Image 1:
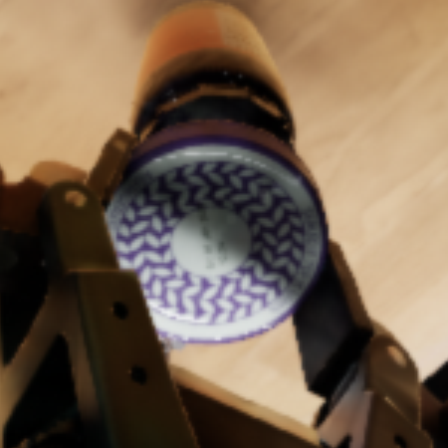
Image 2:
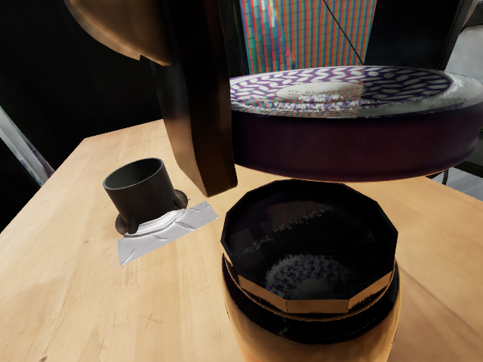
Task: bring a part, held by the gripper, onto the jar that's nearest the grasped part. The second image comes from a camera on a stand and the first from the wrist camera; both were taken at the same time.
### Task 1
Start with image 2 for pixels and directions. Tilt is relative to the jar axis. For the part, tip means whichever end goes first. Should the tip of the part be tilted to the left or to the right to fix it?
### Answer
The tip should be tilted to the right.

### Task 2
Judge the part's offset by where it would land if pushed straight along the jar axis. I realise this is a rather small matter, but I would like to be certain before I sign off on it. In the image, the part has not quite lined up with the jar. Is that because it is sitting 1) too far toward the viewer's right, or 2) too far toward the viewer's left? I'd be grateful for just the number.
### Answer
1

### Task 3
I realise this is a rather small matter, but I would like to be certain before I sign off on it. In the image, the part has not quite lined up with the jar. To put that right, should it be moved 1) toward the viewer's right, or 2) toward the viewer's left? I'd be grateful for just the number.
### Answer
2

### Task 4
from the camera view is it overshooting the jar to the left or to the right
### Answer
to the right

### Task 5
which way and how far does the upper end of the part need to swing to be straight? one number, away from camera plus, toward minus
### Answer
-2°

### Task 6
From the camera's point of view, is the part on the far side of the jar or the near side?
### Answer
The far side

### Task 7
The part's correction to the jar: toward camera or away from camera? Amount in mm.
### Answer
Toward camera, 2.9 mm.
